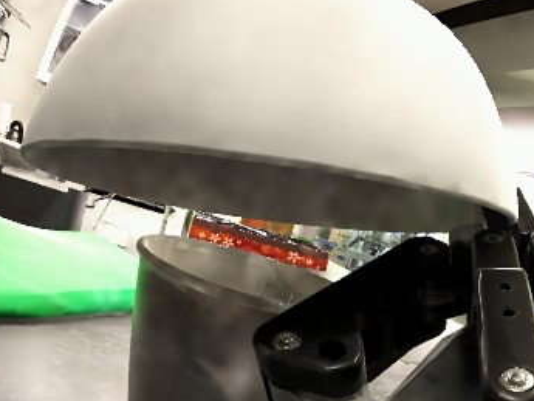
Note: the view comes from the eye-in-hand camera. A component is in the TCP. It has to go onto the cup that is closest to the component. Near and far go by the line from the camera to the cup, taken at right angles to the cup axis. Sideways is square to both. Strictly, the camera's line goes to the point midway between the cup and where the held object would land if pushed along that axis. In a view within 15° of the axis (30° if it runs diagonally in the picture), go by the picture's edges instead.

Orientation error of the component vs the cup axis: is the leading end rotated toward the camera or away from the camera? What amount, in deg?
Toward, 7°
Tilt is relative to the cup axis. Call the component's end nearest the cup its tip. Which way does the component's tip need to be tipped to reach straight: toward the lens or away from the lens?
Away from the lens, by 7°.
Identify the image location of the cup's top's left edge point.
(141, 234)
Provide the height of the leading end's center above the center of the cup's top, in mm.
25 mm
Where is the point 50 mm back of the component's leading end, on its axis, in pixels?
(286, 75)
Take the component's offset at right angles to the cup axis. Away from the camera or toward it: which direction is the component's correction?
Away from the camera.
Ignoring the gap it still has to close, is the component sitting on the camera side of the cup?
Yes
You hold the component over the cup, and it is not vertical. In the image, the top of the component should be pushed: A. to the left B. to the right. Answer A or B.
B
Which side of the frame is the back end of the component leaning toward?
Left
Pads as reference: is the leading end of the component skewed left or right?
Left
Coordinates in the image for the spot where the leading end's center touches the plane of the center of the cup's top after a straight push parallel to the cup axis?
(248, 276)
